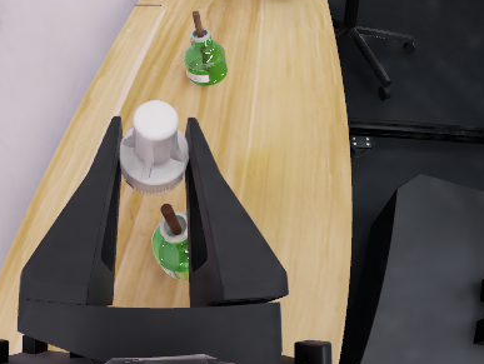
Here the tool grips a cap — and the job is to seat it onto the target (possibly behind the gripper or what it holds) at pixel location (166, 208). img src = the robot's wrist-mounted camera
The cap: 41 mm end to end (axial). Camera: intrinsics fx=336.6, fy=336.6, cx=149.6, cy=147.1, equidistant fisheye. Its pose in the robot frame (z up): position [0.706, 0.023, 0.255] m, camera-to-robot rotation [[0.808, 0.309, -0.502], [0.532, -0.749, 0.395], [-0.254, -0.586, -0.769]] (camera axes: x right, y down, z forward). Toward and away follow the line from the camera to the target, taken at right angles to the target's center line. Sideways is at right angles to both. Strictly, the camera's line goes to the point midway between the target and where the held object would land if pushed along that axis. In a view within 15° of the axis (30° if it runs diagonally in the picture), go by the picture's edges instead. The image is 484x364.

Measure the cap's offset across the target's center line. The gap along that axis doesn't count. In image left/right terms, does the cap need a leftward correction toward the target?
Yes

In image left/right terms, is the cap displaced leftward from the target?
No

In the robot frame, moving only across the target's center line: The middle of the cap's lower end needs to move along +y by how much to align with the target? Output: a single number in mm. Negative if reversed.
0.9

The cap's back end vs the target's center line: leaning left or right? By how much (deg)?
9.1 degrees right

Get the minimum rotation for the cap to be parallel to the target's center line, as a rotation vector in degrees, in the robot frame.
[-3, -20, 0]

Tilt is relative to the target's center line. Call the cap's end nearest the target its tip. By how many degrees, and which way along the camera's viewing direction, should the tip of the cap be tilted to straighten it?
18.4° toward the camera

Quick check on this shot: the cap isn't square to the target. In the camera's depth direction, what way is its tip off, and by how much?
Away from the camera, 18.4°

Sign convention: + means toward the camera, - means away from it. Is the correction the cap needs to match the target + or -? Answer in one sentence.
The correction is -.

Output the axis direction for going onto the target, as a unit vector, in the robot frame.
[0.00, 0.00, -1.00]

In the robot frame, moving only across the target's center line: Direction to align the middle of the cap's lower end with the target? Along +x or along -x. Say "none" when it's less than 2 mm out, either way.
-x

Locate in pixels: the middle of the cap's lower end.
[153, 163]

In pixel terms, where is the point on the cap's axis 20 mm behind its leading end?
[154, 144]

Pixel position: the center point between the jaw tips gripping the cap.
[154, 124]

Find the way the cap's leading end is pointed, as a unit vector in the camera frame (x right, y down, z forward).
[-0.01, 0.40, 0.92]

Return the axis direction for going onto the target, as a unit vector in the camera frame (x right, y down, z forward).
[0.25, 0.59, 0.77]

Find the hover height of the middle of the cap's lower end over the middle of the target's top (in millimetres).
54.5

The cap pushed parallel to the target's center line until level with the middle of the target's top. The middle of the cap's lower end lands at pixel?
[176, 215]

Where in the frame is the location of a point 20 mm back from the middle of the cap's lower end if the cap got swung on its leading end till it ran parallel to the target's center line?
[140, 135]
